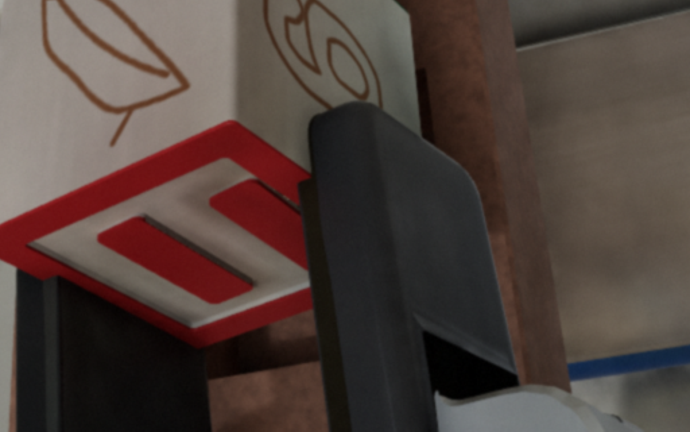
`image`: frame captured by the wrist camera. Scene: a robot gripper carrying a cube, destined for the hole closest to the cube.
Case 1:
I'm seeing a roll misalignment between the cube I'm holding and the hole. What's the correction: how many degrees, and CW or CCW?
2° CW
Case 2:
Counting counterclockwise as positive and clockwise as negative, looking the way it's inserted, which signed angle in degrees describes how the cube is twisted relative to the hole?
2°
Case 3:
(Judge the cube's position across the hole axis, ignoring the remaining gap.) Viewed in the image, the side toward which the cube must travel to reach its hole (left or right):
Left
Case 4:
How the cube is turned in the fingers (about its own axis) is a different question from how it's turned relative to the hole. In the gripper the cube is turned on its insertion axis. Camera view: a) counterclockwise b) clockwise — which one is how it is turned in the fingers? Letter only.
b
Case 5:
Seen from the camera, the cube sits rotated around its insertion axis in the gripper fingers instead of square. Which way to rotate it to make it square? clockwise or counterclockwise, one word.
counterclockwise
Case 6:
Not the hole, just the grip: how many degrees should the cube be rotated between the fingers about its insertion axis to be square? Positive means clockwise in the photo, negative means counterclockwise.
-2°
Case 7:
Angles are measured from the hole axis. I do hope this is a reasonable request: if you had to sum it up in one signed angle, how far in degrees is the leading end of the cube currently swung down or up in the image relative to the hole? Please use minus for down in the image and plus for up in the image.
-6°
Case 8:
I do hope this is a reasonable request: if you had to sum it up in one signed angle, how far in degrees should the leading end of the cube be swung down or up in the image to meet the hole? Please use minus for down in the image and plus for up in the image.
+6°
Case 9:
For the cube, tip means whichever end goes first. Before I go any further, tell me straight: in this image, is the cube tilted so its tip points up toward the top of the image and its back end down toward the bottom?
No
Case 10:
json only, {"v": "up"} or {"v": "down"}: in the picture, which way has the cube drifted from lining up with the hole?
{"v": "down"}
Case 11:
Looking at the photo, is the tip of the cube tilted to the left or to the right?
To the right.
